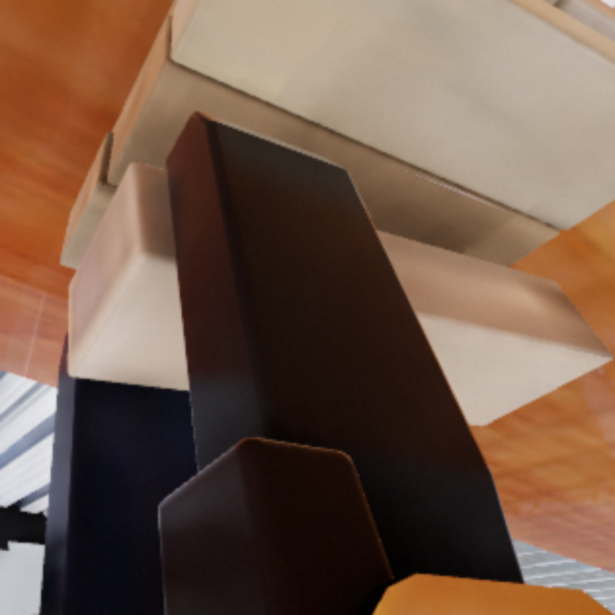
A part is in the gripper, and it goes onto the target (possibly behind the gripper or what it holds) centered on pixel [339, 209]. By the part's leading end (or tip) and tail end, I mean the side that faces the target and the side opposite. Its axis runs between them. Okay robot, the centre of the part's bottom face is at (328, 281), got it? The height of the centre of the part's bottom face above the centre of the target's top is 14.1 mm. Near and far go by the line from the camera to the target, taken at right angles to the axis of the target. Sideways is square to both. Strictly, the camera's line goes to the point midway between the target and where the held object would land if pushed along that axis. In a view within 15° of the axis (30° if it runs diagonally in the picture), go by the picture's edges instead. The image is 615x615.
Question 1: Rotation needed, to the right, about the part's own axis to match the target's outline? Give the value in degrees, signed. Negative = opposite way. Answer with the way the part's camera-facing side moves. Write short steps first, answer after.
Across its leading end, its midline runs from (284, 324) to (382, 229)
Matched to the target, that would run from (284, 324) to (382, 229)
So it's rolled about 0°
So: 0

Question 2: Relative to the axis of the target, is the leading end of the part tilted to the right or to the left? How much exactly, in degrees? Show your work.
Leading end at (328, 281)
10 mm back along its center line: (351, 337)
If it were straight, that would be at (341, 338)
The difference has a component of 10.1 px to the right
At about 7.5 px/mm, that's 10.1 / 7.5 = 1.3 mm
Its tail end leans asin(1.3 / 10) = 7° that way, so its leading end points to the left
So: 7 degrees left

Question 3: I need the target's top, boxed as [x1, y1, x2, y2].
[103, 59, 566, 306]

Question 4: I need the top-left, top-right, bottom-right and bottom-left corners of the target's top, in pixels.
(164, 59), (566, 232), (451, 306), (103, 185)

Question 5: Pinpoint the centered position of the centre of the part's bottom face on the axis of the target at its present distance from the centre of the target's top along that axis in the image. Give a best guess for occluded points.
(356, 275)

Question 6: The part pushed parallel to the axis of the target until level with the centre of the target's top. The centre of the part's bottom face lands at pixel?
(314, 216)
